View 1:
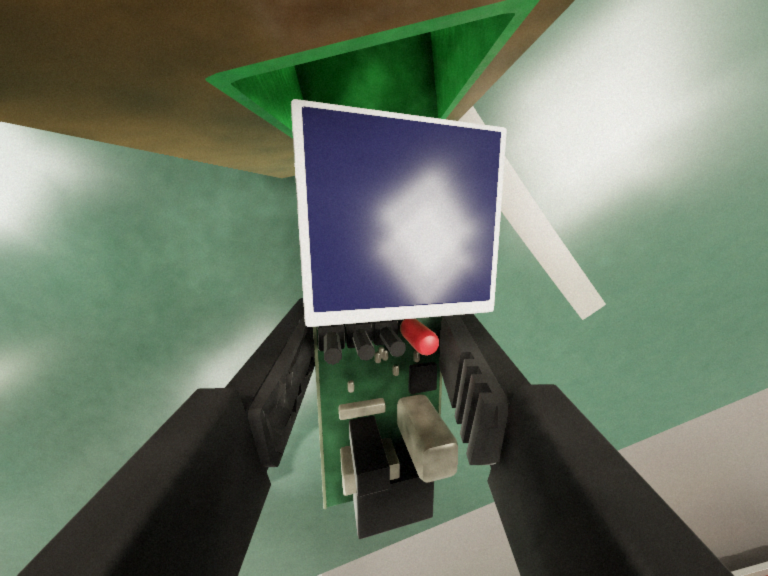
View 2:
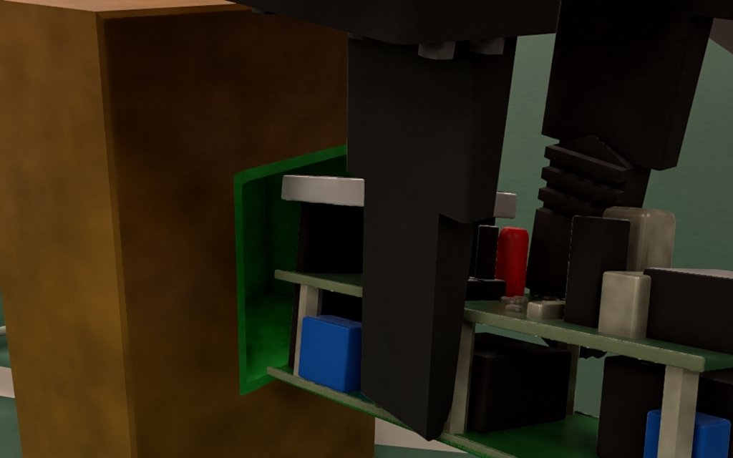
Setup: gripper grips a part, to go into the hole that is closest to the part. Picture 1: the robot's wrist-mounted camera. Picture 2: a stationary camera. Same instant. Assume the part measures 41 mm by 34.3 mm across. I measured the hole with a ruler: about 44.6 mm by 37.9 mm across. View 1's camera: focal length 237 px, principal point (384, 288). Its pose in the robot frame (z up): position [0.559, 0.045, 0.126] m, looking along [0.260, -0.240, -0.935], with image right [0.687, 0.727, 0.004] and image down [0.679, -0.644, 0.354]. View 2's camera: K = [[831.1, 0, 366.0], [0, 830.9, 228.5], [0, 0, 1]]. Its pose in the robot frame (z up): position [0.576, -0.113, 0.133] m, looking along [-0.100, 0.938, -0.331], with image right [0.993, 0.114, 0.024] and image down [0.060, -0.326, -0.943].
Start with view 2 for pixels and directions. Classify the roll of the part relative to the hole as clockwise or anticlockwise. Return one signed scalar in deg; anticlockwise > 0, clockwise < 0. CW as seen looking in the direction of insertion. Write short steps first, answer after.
Across its leading end, its midline runs from (333, 369) to (348, 180)
Matched to the hole, that would run from (352, 365) to (329, 181)
So it's rolled about 15° clockwise
So: -15
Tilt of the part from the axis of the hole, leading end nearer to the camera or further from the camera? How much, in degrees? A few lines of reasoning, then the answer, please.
If it were straight, the part would be seen about 53° from end-on
It's seen about 39° from end-on
Its tail end leans 53 - 39 = 14° nearer to the camera, so its leading end points further from the camera
So: 14 degrees further
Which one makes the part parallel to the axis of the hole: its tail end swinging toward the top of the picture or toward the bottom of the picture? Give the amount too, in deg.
5 degrees down
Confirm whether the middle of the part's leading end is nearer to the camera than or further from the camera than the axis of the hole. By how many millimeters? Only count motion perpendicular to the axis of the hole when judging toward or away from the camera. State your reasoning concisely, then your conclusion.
View 2: leading end at (341, 275), hole at (307, 262)
View 1: leading end at (380, 160), hole at (373, 109)
Let g be the gap along the axis, d the offset away from view 2's camera, and s the offset downward in view 2
s ≈ 0.3 mm
In view 2 it looks 7.6 mm out along the axis: 0.78 g + 0.63 d = 7.6
In view 1 it looks -0.4 mm across the axis (right is positive): 0.87 d - 0.5 s = -0.4
Solving: g = 10.0 mm, d = -0.3 mm
So: 0.3 mm nearer
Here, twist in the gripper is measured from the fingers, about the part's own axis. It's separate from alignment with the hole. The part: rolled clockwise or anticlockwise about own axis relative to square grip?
clockwise
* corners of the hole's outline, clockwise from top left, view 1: (227, 82), (518, 9), (438, 121), (316, 148)
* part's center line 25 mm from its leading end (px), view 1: (381, 268)
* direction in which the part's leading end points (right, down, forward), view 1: [-0.01, -0.99, -0.16]
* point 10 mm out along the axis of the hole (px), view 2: (342, 274)
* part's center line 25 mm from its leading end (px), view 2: (422, 291)
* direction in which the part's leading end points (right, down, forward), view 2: [-0.64, -0.08, 0.76]
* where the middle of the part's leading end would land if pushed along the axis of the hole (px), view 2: (306, 263)
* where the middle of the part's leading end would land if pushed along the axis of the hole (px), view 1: (372, 109)
